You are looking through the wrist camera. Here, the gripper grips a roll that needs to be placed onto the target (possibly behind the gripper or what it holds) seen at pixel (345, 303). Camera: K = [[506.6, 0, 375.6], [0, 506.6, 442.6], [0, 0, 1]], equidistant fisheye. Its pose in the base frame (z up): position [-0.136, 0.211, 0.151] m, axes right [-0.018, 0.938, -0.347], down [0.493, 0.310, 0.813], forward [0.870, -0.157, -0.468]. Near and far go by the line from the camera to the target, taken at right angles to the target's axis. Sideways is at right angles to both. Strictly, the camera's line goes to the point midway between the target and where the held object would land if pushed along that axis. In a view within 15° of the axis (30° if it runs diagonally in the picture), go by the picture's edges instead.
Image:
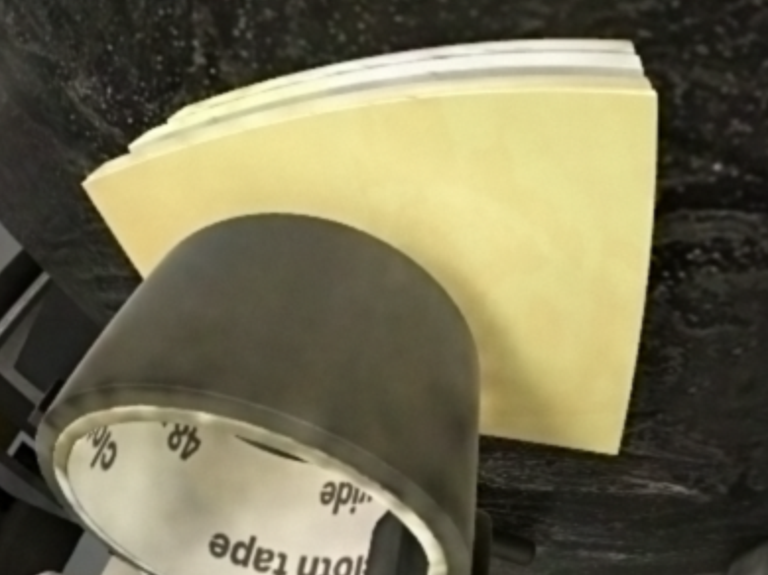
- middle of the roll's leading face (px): [300, 374]
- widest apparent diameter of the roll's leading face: 350 px
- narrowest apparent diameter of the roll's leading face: 252 px
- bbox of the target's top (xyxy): [77, 92, 659, 456]
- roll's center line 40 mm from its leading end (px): [251, 511]
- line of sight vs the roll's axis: 47°
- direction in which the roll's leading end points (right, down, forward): [0.16, -0.77, 0.62]
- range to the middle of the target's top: 14.2 cm
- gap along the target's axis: 26.8 mm
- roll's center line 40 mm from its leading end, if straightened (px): [224, 514]
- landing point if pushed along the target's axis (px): [341, 302]
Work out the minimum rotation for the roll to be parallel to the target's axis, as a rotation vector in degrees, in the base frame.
[11, 9, 0]
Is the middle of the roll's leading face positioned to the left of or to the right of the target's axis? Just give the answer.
left
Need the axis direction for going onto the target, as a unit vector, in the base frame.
[0.00, 0.00, -1.00]
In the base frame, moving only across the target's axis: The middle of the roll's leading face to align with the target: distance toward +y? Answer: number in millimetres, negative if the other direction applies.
1.1
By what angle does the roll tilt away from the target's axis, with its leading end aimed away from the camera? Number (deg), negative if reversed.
12
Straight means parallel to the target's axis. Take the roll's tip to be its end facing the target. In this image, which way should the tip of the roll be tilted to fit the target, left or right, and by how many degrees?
Right, 7 degrees
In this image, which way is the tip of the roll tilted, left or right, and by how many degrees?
Left, 7 degrees
